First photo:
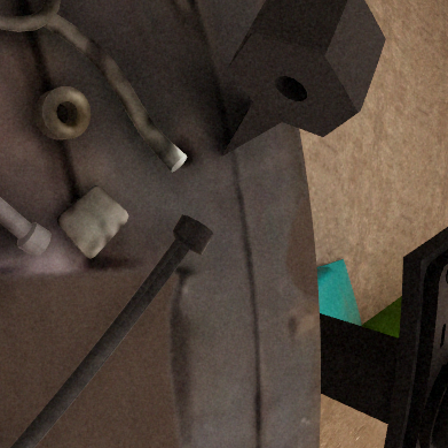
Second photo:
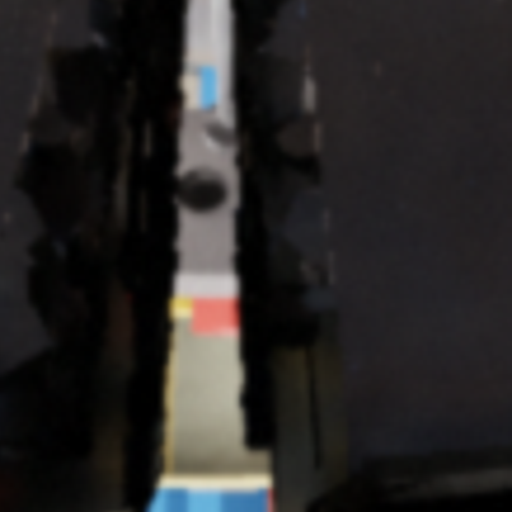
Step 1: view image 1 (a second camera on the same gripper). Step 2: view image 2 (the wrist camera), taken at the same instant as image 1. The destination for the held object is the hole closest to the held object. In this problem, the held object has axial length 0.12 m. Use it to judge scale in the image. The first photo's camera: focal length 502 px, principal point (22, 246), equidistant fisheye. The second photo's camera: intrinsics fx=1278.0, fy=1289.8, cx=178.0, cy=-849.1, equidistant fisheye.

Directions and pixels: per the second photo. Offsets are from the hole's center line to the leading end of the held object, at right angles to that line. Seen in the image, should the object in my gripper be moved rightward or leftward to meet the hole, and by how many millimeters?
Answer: Leftward, 6 mm

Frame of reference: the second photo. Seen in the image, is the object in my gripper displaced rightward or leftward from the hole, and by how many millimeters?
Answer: Rightward, 6 mm

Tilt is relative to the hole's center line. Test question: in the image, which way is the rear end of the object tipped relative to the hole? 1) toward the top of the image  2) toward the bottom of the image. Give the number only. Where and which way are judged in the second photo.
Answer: 1

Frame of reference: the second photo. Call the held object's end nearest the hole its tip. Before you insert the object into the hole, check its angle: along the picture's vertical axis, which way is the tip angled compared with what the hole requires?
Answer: Down

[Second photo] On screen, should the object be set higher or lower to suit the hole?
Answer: higher

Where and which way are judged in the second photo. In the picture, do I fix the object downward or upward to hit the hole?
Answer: Fix it upward in the picture.
